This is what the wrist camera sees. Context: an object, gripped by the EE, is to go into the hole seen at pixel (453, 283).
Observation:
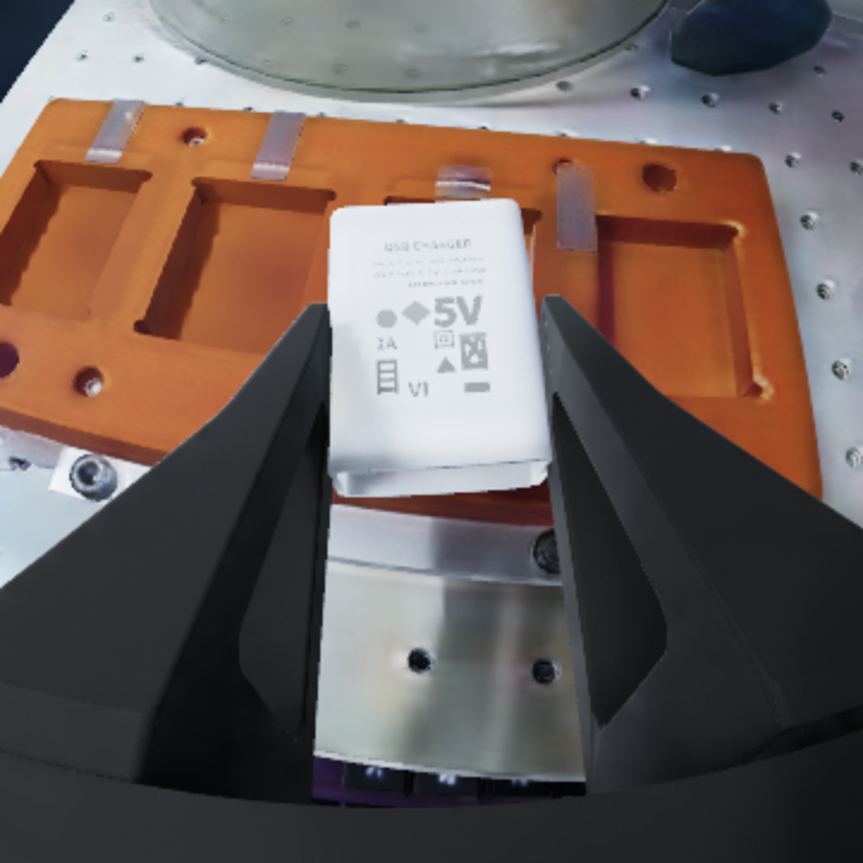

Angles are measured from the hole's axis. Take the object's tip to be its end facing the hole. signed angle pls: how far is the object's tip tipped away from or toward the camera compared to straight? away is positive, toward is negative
+7°

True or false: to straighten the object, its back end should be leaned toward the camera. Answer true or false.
false

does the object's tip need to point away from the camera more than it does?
no

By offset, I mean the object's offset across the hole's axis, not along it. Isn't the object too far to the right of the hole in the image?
No

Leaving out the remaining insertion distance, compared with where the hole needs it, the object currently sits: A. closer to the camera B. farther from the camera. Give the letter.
A

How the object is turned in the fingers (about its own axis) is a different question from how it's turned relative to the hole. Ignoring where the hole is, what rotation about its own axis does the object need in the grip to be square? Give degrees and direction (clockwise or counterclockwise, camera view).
2° clockwise

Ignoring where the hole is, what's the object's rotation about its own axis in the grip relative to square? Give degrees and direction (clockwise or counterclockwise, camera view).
2° counterclockwise

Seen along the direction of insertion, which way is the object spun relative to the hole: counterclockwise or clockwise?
It's spun counterclockwise.
